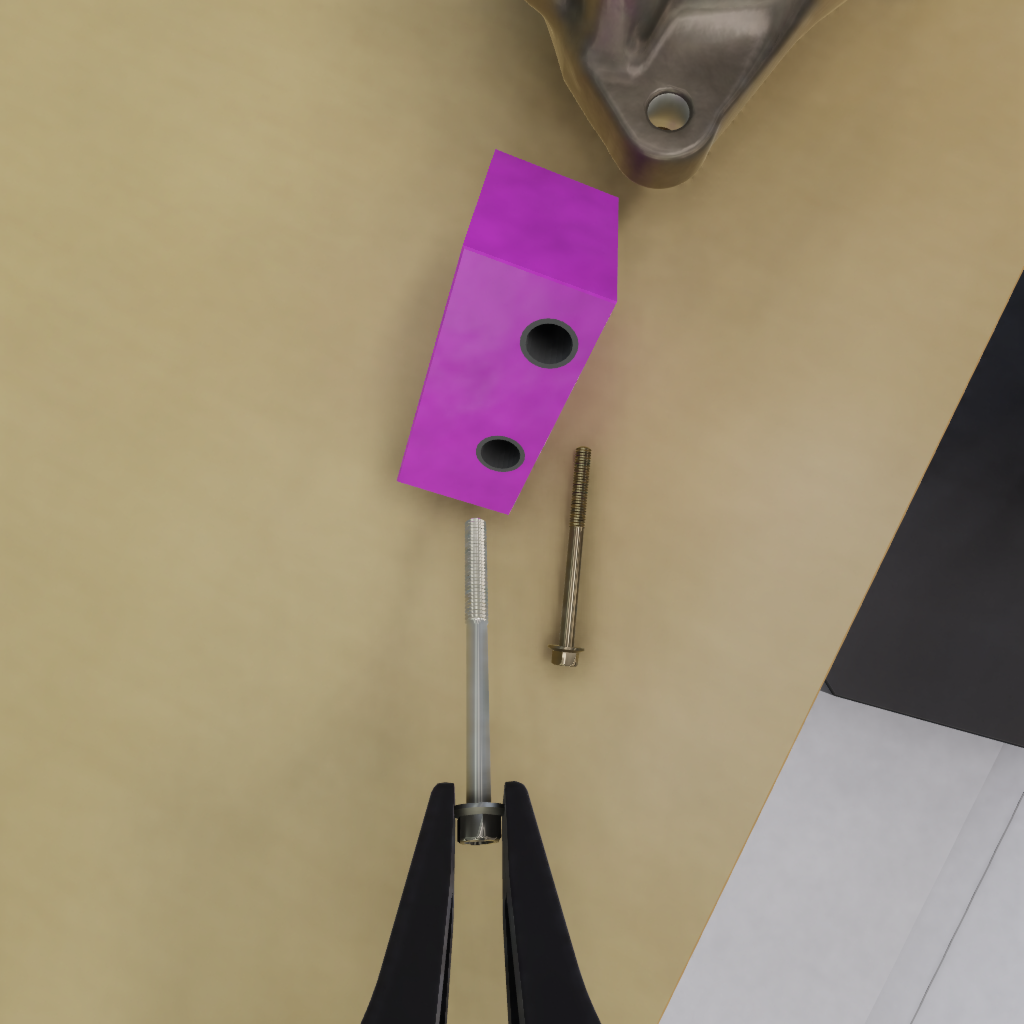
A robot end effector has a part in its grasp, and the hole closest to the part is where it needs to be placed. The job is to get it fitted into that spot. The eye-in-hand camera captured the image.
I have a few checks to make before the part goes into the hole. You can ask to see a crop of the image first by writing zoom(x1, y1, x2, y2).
zoom(300, 390, 550, 640)
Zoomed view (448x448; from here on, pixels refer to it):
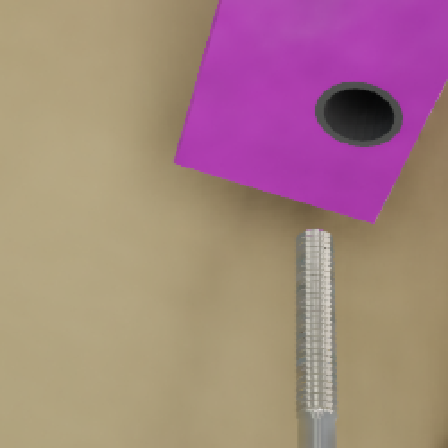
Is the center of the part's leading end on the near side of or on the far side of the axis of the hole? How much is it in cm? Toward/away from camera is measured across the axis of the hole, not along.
0.46 cm to the far side
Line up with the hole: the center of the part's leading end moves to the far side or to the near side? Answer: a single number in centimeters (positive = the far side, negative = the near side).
-0.46
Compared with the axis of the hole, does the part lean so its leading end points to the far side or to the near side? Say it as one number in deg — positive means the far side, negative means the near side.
-6
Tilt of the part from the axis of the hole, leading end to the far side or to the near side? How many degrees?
6° to the near side
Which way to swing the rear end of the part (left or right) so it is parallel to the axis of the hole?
left
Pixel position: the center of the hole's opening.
(359, 115)
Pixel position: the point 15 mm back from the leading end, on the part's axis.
(315, 344)
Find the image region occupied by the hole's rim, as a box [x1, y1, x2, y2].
[323, 88, 394, 140]
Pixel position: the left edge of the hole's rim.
(323, 108)
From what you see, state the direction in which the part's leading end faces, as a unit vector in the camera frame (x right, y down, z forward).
[-0.04, -0.83, 0.55]
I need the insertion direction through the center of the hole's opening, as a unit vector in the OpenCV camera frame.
[0.11, -0.74, 0.66]
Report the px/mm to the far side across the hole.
5.5
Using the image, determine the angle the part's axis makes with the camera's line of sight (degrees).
57
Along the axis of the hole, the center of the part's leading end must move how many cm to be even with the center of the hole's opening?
1.76 cm
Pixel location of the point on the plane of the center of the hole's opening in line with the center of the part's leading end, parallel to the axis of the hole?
(334, 135)
